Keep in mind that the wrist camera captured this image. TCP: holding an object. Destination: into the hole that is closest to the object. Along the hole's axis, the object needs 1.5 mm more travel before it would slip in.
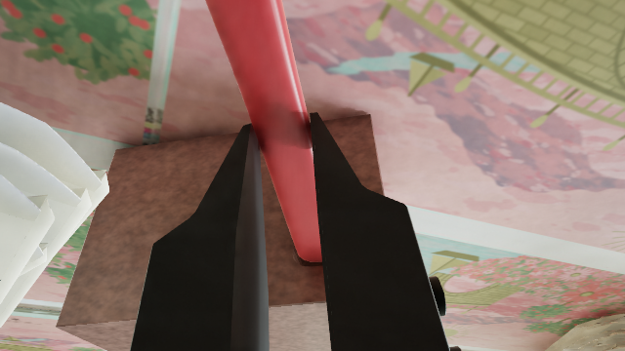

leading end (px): [322, 258]
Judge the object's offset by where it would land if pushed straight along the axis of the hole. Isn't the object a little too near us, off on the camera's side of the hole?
Yes
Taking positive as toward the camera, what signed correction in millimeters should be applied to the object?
-3.8 mm
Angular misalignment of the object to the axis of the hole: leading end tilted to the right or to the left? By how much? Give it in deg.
1 degree left
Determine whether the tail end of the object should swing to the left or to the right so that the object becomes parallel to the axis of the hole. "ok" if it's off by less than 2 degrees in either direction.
ok
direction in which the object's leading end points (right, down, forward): [0.15, 0.60, 0.79]
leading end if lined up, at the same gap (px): [320, 248]
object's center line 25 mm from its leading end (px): [310, 220]
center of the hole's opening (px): [321, 250]
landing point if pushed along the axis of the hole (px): [322, 260]
